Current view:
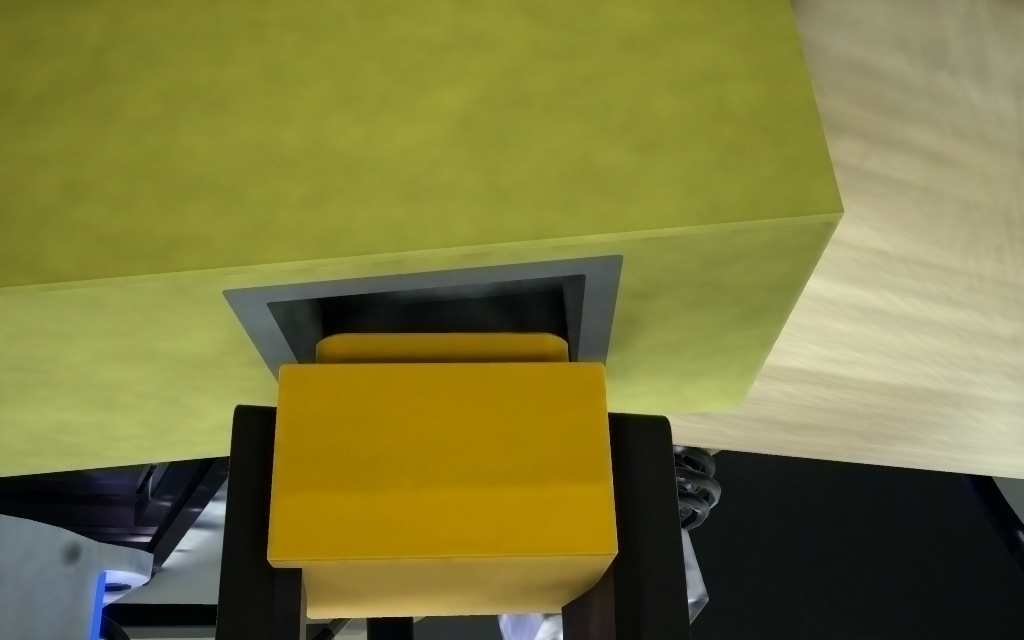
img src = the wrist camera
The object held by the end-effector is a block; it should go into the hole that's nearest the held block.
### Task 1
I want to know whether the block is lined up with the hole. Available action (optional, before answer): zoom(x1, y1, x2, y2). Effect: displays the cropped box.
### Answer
zoom(140, 30, 750, 640)
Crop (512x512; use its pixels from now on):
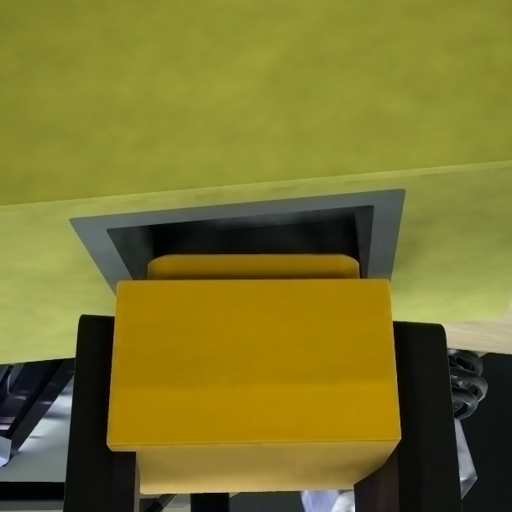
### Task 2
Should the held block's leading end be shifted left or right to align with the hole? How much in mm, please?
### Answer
0.2 mm left
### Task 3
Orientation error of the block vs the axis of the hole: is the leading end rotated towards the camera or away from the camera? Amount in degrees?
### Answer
0°
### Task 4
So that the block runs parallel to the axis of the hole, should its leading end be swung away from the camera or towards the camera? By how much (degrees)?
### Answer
0°
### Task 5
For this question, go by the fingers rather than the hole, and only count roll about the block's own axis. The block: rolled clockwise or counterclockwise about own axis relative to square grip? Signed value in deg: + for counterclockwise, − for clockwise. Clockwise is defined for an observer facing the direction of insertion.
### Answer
7
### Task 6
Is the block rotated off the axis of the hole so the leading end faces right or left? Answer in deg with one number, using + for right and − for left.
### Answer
3
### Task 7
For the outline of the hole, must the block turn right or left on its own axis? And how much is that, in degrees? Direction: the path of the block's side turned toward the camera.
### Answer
5° left
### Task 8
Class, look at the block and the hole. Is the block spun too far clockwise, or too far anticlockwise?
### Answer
clockwise
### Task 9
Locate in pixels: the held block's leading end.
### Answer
(254, 293)
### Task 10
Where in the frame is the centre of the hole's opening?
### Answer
(251, 269)
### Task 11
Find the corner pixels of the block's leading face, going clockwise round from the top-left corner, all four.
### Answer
(145, 253), (361, 252), (342, 324), (165, 326)
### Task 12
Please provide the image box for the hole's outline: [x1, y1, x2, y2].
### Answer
[105, 204, 374, 319]
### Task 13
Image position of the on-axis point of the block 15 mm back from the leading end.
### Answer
(254, 401)
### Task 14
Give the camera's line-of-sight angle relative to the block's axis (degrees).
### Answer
68
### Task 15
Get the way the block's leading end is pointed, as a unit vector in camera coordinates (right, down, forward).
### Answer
[-0.03, -0.91, 0.42]
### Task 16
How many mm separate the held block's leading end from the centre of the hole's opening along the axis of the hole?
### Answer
3.6 mm
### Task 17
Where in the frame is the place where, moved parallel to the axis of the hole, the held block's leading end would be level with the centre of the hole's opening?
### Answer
(252, 268)
